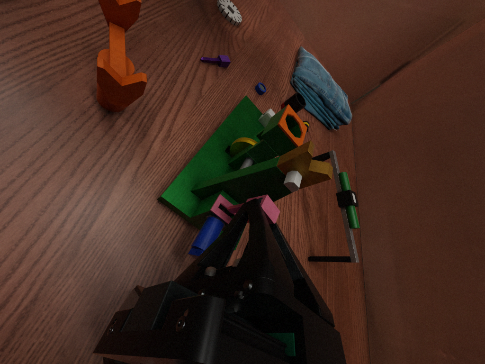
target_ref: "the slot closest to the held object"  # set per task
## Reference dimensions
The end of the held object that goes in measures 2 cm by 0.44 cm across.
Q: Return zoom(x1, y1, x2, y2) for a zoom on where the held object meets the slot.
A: zoom(180, 170, 280, 270)
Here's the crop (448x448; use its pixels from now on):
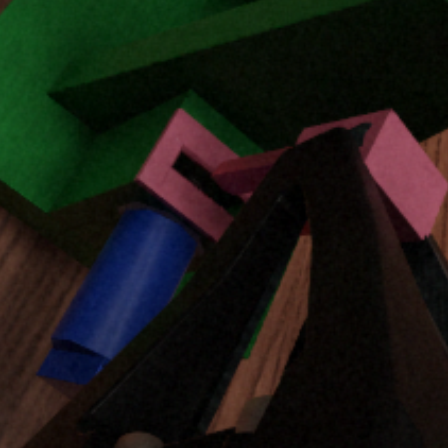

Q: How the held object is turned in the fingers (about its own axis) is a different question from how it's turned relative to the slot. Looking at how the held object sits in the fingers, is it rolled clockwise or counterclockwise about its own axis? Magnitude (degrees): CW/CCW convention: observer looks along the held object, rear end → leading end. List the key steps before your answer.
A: Across its leading end, its midline runs from (212, 170) to (266, 231)
Square in the fingers, that would run from (209, 174) to (269, 227)
So it's rolled about 7° clockwise
Final answer: clockwise, 7°

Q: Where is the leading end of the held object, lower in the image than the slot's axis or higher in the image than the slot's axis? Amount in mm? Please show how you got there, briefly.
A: Leading end at (239, 201), slot at (213, 185)
Gap along the axis ≈ 10.6 mm
Pushed straight in, it lands at (212, 209)
Its miss has a component of 23.2 px down in the image
Scale that way ≈ 4.53 px/mm
Offset = 23.2 / 4.53 = 5.1 mm
Final answer: lower, 5.1 mm

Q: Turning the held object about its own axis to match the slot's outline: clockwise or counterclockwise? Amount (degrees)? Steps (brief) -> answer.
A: Across its leading end, its midline runs from (212, 170) to (266, 231)
Matched to the slot, that would run from (210, 173) to (268, 228)
So it's rolled about 6° clockwise
Final answer: counterclockwise, 6°

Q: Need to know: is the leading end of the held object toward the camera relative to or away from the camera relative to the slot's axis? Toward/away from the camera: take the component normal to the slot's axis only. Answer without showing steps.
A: toward

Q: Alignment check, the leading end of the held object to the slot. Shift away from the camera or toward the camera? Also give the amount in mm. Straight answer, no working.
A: away, 1.9 mm

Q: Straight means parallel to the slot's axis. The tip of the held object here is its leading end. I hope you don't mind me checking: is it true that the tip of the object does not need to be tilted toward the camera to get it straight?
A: Yes

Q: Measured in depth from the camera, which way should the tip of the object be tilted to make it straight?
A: Away from the camera

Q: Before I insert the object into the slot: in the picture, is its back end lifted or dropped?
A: Dropped

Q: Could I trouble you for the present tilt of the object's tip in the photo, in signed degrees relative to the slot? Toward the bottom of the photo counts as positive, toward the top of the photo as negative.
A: -5°
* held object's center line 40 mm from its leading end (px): (387, 178)
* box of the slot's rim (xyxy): [172, 147, 251, 222]
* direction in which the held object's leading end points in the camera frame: [-0.69, 0.23, 0.69]
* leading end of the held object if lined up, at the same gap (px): (240, 176)
